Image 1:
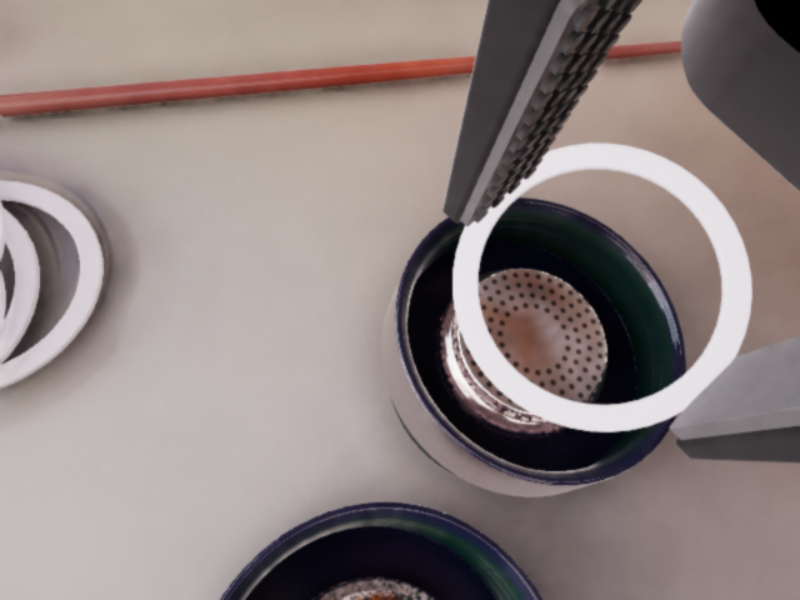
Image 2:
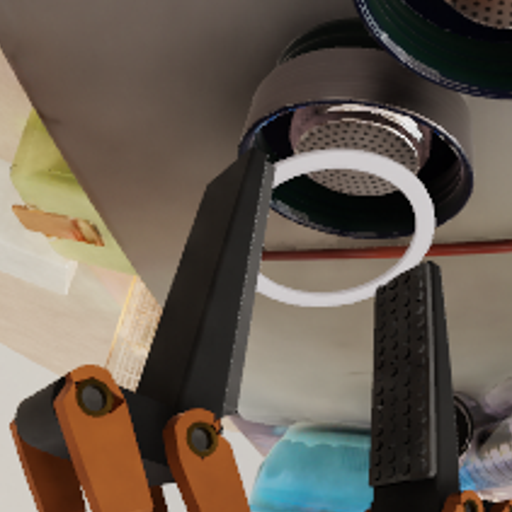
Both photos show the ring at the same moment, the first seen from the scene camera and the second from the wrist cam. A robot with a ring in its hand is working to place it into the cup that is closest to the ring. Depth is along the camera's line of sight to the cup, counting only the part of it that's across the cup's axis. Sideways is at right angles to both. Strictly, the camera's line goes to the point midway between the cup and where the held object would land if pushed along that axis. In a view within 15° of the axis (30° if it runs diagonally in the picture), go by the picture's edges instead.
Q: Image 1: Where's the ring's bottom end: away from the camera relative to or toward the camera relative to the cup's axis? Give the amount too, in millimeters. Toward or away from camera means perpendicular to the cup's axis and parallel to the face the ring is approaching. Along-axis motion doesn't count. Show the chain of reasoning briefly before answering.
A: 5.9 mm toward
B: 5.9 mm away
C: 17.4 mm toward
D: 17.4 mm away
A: Image 1: leading end at (597, 284), cup at (546, 327)
Image 2: leading end at (329, 234), cup at (353, 181)
Let g be the gap along the axis, d the offset away from image 1's camera, and s the offset downward in image 1
s ≈ 0.5 mm
In image 1 it looks 13.5 mm out along the axis: 0.53 g + 0.85 d = 13.5
In image 2 it looks 15.6 mm out along the axis: 0.83 g + 0.42 d - 0.37 s = 15.6
Solving: g = 16.0 mm, d = 5.9 mm
=> B
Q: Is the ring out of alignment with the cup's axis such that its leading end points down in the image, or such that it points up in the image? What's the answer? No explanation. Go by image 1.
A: Up
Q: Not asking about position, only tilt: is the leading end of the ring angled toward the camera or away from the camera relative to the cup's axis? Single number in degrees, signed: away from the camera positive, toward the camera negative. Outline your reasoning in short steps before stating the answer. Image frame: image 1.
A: Leading end at (597, 284)
10 mm back along its center line: (608, 276)
If it were straight, that would be at (621, 262)
The difference has a component of 16.3 px toward the camera
At about 4.25 px/mm, that's 16.3 / 4.25 = 3.8 mm
Its tail end leans asin(3.8 / 10) = 22° that way, so its leading end points away from the camera
=> 22
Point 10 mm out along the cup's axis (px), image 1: (565, 310)
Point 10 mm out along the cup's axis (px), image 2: (349, 210)
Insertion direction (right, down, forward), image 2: [0.17, -0.79, 0.58]
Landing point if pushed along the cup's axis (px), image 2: (337, 186)
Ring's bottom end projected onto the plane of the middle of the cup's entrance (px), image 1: (564, 314)
